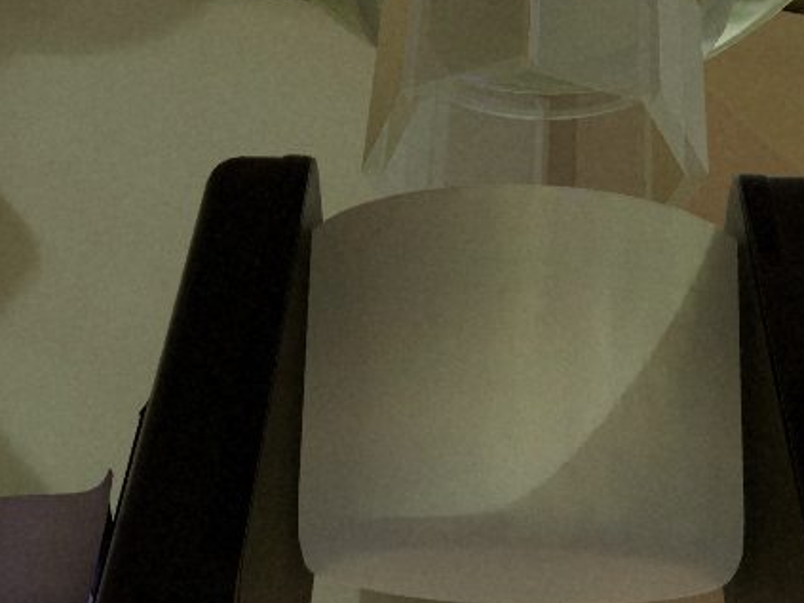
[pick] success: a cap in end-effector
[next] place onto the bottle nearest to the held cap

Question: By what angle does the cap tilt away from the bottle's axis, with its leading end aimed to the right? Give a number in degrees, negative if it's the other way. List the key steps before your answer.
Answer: Leading end at (524, 263)
10 mm back along its center line: (520, 420)
If it were straight, that would be at (518, 400)
The difference has a component of 2.1 px to the right
At about 16.77 px/mm, that's 2.1 / 16.77 = 0.1 mm
Its tail end leans asin(0.1 / 10) = 1° that way, so its leading end points to the left
Answer: -1
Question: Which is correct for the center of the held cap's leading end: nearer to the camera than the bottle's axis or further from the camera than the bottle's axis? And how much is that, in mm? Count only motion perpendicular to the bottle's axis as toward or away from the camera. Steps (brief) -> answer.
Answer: Leading end at (524, 263), bottle at (533, 173)
Gap along the axis ≈ 7.4 mm
Pushed straight on, it lands at (528, 172)
Its miss has a component of 1.3 px nearer to the camera
Scale that way ≈ 9.69 px/mm
Offset = 1.3 / 9.69 = 0.1 mm
Answer: 0.1 mm nearer
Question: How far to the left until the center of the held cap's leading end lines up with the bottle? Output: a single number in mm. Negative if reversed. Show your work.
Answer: Leading end at (524, 263), bottle at (533, 173)
Gap along the axis ≈ 7.4 mm
Pushed straight on, it lands at (528, 172)
Its miss has a component of 5.4 px to the left
Scale that way ≈ 15.2 px/mm
Offset = 5.4 / 15.2 = 0.4 mm
Answer: -0.4
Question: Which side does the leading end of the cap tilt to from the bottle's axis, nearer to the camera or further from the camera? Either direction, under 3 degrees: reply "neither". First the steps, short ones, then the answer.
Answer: If it were straight, the cap would be seen about 54° from end-on
It's seen about 71° from end-on
Its tail end leans 71 - 54 = 17° further from the camera, so its leading end points nearer to the camera
Answer: Nearer
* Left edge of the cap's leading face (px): (302, 256)
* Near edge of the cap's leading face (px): (528, 182)
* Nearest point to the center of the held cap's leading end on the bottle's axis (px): (530, 264)
